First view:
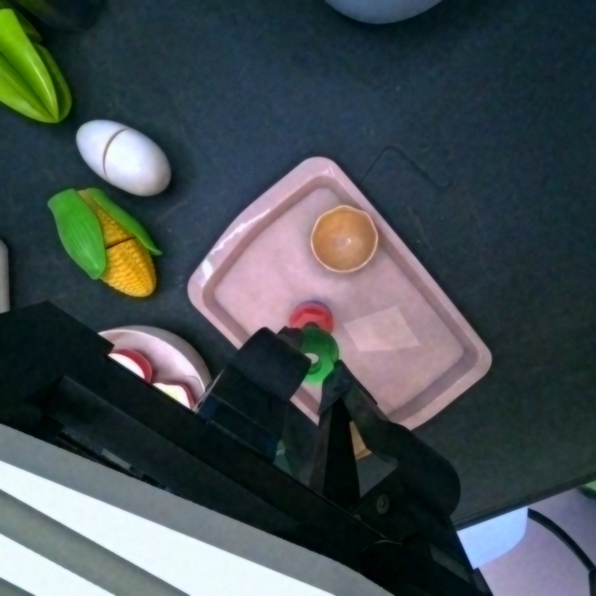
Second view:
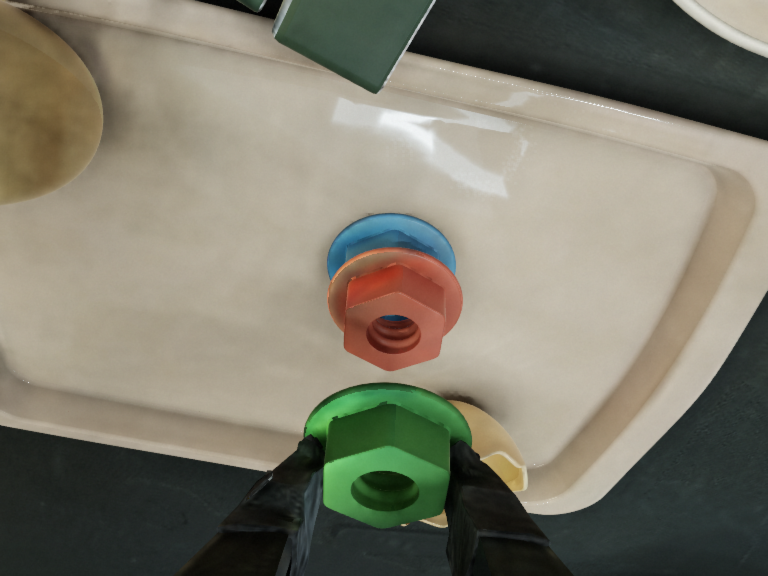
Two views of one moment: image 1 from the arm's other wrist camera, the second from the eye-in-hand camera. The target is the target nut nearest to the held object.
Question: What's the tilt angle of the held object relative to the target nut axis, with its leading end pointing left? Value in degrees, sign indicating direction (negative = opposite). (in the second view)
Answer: 0
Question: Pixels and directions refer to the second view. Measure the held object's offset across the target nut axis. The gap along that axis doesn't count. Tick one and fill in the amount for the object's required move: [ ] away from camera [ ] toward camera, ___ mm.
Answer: Away from camera, 2 mm
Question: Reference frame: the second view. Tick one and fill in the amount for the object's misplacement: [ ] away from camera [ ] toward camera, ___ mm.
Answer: Toward camera, 2 mm
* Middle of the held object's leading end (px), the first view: (309, 352)
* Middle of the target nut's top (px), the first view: (311, 330)
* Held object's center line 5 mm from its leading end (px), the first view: (309, 356)
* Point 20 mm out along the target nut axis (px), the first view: (311, 341)
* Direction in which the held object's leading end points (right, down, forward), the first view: [0.05, -0.26, 0.97]
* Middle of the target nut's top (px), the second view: (393, 335)
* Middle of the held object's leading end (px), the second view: (387, 437)
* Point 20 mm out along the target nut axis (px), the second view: (390, 398)
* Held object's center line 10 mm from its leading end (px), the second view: (385, 477)
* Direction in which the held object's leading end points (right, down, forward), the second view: [0.04, -0.64, 0.77]
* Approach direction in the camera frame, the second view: [0.04, -0.65, 0.76]
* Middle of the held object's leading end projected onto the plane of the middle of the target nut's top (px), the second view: (392, 328)
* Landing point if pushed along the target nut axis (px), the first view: (309, 332)
